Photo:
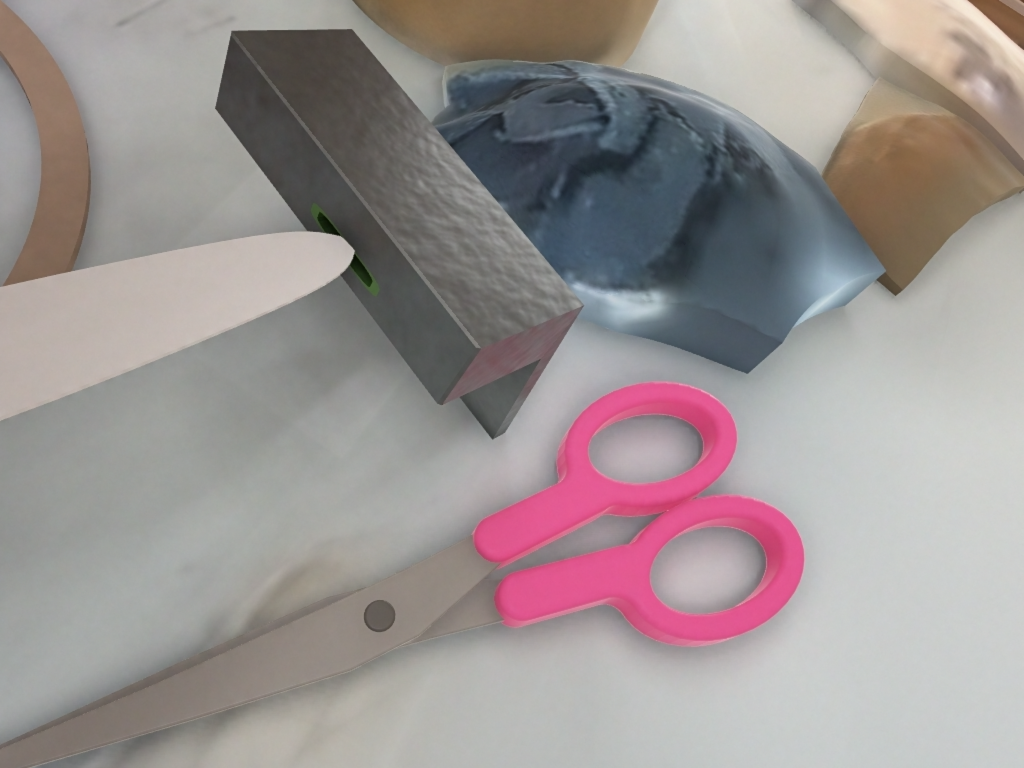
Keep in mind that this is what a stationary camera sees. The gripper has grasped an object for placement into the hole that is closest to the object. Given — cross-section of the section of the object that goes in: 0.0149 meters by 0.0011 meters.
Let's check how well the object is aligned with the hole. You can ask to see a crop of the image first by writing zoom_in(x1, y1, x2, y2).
zoom_in(0, 70, 520, 590)
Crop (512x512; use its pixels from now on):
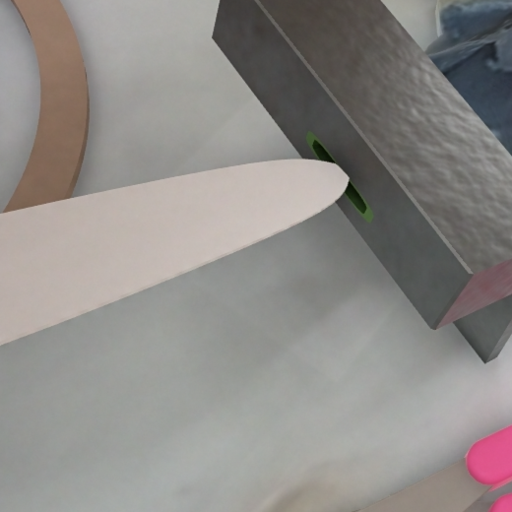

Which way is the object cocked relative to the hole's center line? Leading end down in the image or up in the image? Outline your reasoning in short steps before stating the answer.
Leading end at x=341, y=172
30 mm back along its center line: x=178, y=222
If it were straight, that would be at x=172, y=214
The difference has a component of 9.1 px down in the image
At about 7.19 px/mm, that's 9.1 / 7.19 = 1.3 mm
Its back end leans asin(1.3 / 30) = 2° that way, so its leading end points up in the image
So: Up

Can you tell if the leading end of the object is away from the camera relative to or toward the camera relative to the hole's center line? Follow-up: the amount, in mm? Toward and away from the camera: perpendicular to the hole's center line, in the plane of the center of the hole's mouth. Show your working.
Leading end at x=341, y=172, hole at x=339, y=176
Gap along the axis ≈ 1.9 mm
Pushed straight in, it lands at x=350, y=170
Its miss has a component of 12.6 px toward the camera
Scale that way ≈ 3.33 px/mm
Offset = 12.6 / 3.33 = 3.8 mm
So: Toward, 3.8 mm

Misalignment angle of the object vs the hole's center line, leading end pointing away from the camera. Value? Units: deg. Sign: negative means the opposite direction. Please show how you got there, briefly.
Leading end at x=341, y=172
30 mm back along its center line: x=178, y=222
If it were straight, that would be at x=172, y=214
The difference has a component of 2.9 px toward the camera
At about 2.9 px/mm, that's 2.9 / 2.9 = 1.0 mm
Its back end leans asin(1.0 / 30) = 2° that way, so its leading end points away from the camera
So: 2

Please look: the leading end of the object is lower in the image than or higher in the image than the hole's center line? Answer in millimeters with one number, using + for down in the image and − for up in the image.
-0.6

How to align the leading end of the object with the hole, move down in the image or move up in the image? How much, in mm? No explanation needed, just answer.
Down, 0.6 mm

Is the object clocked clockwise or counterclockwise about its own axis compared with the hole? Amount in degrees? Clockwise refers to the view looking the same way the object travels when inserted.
Counterclockwise, 6°

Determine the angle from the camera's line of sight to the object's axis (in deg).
53°

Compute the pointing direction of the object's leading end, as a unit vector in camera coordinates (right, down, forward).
[0.63, -0.36, 0.69]

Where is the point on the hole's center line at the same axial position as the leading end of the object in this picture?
x=330, y=178
